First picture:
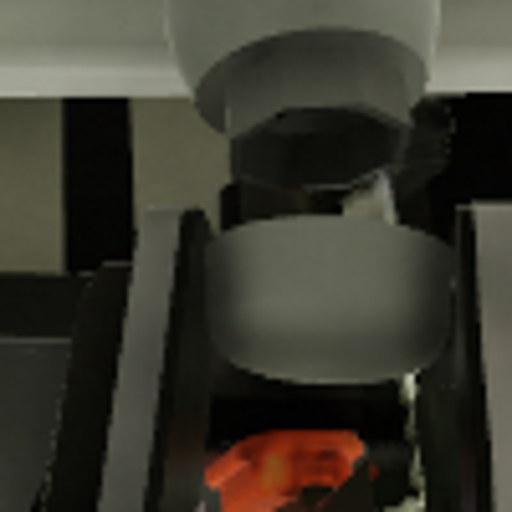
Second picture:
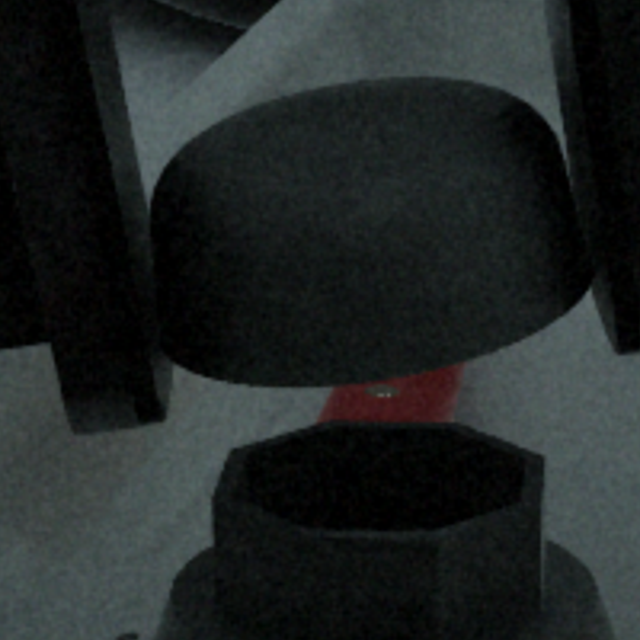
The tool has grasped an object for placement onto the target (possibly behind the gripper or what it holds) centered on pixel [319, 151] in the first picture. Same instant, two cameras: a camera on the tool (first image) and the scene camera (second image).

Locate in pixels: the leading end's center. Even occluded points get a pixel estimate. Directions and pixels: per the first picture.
(330,260)

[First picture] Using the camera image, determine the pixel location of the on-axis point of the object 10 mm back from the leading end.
(328,341)

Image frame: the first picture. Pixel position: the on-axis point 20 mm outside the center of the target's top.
(337,300)

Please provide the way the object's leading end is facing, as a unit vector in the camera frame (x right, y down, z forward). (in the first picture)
[0.03, -0.87, 0.48]

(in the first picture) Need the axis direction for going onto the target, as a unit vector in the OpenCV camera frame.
[-0.10, -0.84, 0.54]

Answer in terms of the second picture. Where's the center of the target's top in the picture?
(380,477)

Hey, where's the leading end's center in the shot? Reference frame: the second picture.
(373,296)

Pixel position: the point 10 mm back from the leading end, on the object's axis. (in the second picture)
(350,163)

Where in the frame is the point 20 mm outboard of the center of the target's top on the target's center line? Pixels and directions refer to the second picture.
(376,211)

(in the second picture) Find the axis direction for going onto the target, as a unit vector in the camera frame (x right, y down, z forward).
[0.04, 0.95, 0.30]

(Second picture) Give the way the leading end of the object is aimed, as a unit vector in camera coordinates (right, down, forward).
[0.18, 0.92, 0.34]

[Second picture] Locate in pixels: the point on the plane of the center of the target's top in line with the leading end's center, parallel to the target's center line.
(376,485)

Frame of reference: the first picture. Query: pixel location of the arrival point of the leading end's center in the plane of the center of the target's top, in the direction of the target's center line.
(317,157)

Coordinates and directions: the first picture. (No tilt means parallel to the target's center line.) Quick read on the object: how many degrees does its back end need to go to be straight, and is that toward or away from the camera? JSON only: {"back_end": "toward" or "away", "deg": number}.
{"back_end": "toward", "deg": 3}

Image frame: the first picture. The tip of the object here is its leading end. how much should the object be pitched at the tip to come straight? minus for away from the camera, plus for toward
-3°

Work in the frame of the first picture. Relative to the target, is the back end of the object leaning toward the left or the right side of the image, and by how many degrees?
Toward the left side, 8 degrees

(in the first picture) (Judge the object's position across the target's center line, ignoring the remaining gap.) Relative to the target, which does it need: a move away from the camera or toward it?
toward

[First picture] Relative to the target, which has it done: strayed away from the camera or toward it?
away

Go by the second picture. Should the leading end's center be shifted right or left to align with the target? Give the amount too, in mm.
0.3 mm right
